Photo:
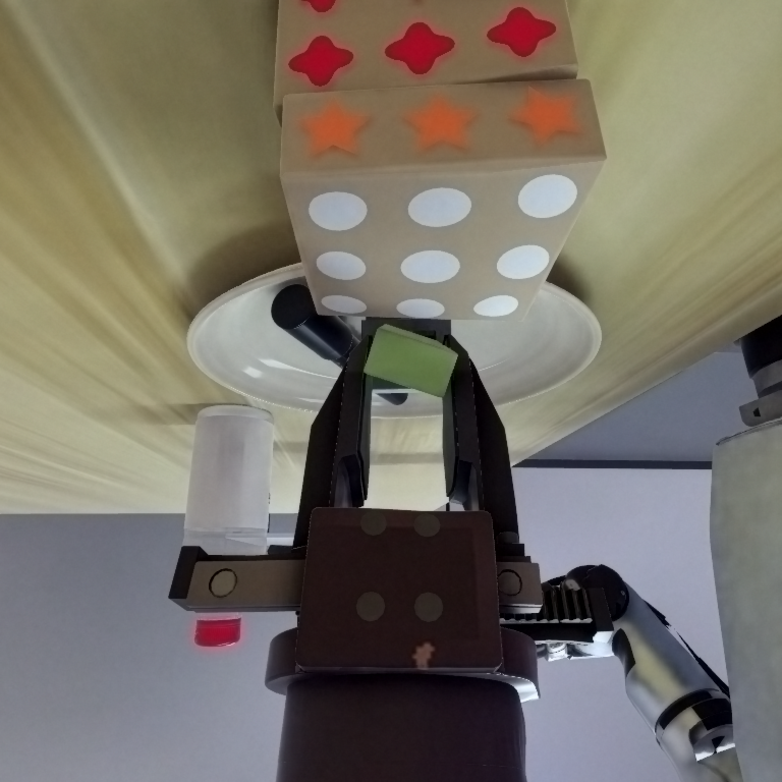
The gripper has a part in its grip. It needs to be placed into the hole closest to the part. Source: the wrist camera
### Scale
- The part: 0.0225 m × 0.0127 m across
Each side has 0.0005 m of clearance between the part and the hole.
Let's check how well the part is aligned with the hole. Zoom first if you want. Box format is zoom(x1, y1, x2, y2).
zoom(320, 220, 470, 370)
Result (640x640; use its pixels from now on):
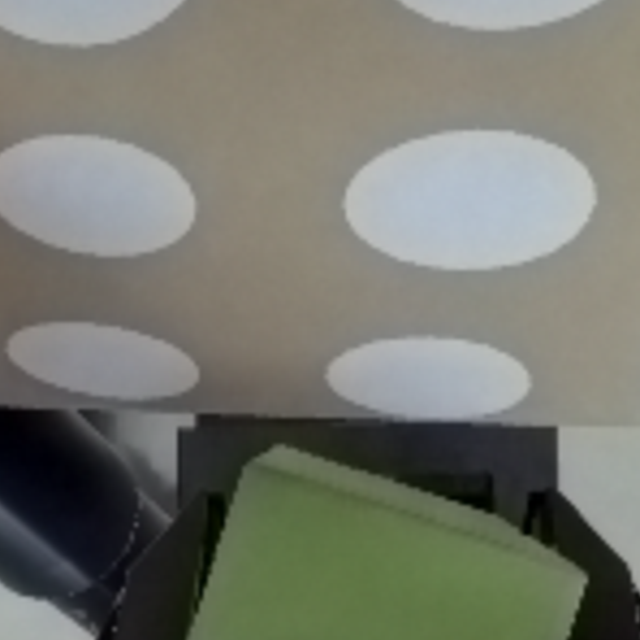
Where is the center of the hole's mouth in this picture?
(373, 544)
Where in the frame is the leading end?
(368, 544)
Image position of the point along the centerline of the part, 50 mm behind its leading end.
(379, 585)
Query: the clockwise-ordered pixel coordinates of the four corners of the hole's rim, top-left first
(249, 476), (493, 471), (497, 613), (252, 618)
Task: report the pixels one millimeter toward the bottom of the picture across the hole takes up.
10.4
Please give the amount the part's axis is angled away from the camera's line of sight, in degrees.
3°
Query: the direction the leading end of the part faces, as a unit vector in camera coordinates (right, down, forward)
[0.01, -0.14, 0.99]
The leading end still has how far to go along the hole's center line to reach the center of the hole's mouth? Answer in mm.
Unclear from nearly end-on: about 0 to 16 mm. A side view would settle it.
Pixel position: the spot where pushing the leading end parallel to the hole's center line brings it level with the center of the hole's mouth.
(368, 547)
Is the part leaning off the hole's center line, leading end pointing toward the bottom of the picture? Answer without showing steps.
no
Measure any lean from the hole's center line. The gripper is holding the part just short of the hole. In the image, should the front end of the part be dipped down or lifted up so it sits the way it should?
down
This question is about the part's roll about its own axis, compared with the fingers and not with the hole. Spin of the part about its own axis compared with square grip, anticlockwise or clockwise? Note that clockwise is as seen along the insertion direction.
clockwise
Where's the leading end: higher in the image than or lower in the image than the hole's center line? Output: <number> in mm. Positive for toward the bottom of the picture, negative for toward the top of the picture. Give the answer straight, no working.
0
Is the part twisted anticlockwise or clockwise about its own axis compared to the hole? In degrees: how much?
clockwise, 19°
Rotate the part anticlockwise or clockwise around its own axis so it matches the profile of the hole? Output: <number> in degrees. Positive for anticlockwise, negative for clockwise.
19
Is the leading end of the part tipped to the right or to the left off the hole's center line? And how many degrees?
left, 1°
